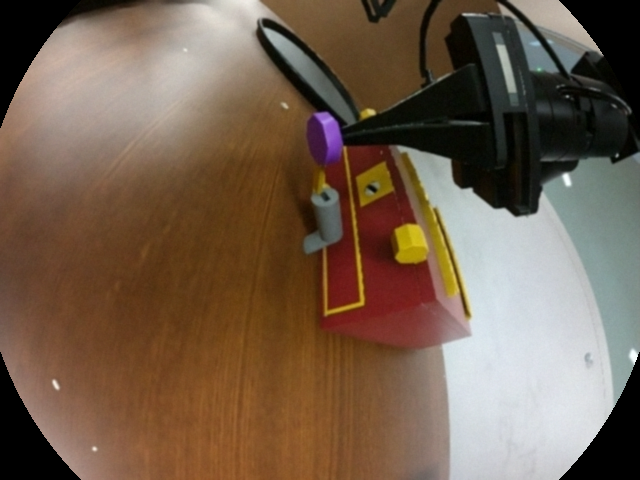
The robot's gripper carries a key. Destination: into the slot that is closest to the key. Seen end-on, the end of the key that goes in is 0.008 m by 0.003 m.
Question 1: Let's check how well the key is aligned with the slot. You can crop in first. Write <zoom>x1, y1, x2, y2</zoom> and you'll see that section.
<zoom>280, 120, 380, 220</zoom>
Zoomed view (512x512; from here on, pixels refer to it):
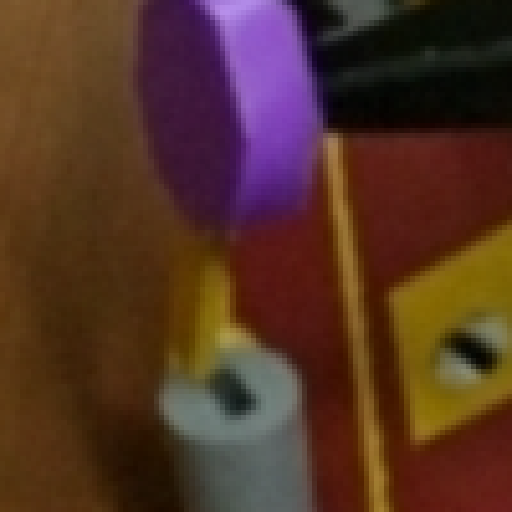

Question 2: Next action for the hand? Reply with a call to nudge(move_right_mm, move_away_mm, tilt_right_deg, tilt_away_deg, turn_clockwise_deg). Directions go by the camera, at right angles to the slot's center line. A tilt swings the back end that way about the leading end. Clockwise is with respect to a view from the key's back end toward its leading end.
nudge(4.4, -3.2, -12, 8, -2)
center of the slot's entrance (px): [229, 391]
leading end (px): [188, 369]
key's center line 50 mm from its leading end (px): [230, 20]
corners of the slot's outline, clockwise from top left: [198, 376], [228, 364], [261, 406], [230, 419]
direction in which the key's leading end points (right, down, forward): [-0.09, 0.51, 0.86]
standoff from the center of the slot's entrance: 1.9 mm
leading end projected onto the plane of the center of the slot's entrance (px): [190, 380]
